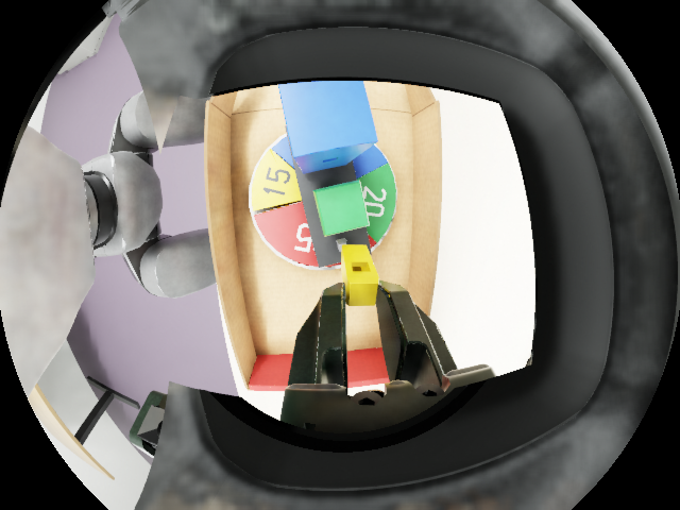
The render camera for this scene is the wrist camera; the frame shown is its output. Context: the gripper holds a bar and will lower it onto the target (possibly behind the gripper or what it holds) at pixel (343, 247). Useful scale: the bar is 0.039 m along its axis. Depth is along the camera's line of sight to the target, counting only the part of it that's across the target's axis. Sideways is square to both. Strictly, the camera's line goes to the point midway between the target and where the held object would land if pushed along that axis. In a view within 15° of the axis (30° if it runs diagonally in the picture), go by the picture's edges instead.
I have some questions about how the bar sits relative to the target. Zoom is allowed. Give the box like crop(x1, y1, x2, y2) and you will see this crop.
crop(300, 190, 410, 300)
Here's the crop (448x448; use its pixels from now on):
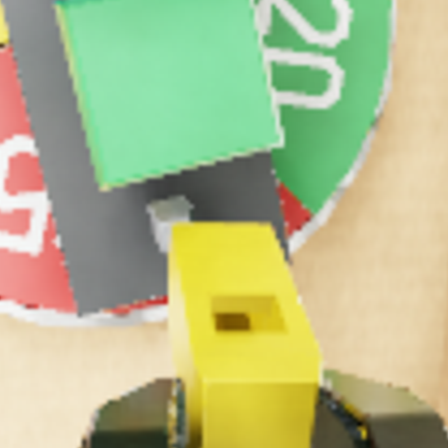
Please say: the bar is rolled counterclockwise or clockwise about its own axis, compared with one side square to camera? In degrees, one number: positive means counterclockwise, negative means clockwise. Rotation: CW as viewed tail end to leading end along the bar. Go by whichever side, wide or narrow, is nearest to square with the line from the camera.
-16
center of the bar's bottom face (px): (218, 269)
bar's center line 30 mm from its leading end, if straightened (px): (262, 343)
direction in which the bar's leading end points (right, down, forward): [-0.06, -0.43, 0.90]
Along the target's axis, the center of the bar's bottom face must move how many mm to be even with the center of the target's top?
Can't tell exactly at this size: about 10 to 27 mm. A closer look would help.
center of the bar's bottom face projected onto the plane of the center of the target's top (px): (195, 230)
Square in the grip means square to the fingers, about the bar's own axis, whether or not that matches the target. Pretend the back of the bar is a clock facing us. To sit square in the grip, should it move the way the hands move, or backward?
It should move backward, 5°.
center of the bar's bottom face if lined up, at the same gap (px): (198, 272)
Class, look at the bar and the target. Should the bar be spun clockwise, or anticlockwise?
anticlockwise
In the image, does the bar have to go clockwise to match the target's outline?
No.
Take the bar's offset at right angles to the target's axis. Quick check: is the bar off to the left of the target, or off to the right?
It's off to the right.
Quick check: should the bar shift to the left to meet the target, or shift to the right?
It should shift to the left.
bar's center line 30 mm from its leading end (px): (246, 385)
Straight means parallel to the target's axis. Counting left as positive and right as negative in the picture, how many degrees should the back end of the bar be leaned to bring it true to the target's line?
-7°
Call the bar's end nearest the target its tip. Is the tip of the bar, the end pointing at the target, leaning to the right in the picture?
Yes
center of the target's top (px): (178, 233)
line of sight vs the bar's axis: 27°
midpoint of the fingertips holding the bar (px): (242, 390)
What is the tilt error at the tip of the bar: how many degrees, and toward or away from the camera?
7° toward the camera
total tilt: 10°
